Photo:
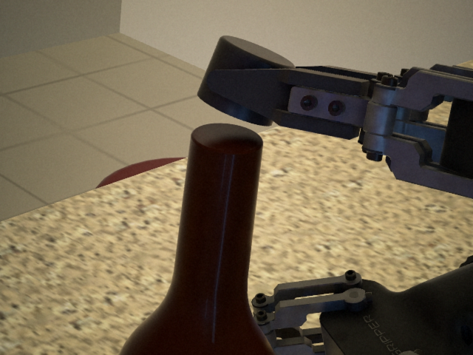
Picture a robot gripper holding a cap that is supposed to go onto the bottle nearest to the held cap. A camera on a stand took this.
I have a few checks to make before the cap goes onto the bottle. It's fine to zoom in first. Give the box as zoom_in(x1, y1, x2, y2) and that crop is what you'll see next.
zoom_in(150, 0, 330, 180)
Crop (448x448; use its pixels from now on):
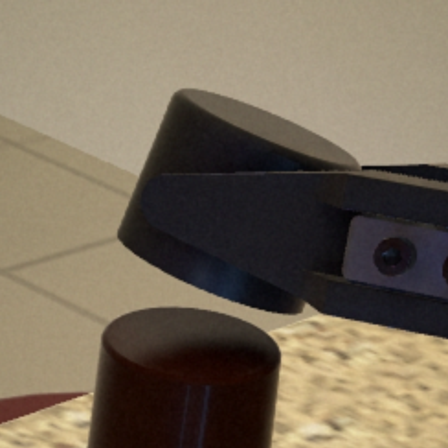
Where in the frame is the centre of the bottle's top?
(192, 341)
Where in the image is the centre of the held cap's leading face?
(210, 270)
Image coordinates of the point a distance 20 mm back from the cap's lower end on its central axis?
(260, 150)
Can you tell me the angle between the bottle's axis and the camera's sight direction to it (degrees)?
66.2°
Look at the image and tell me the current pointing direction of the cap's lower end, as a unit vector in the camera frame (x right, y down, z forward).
[-0.38, 0.89, 0.25]
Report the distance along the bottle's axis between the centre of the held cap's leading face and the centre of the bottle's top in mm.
10.4 mm
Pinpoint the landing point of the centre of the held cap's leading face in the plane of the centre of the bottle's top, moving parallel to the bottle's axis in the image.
(203, 333)
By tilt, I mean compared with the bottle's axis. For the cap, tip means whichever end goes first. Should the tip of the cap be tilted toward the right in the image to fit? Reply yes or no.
yes
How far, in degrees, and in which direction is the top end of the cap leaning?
15.3° to the right
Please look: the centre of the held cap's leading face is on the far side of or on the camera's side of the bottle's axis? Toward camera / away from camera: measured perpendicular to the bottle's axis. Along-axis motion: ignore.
far side
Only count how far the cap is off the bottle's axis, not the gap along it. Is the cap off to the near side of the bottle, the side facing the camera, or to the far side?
far
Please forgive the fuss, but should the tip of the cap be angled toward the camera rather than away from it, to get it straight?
No
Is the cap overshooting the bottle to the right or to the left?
right
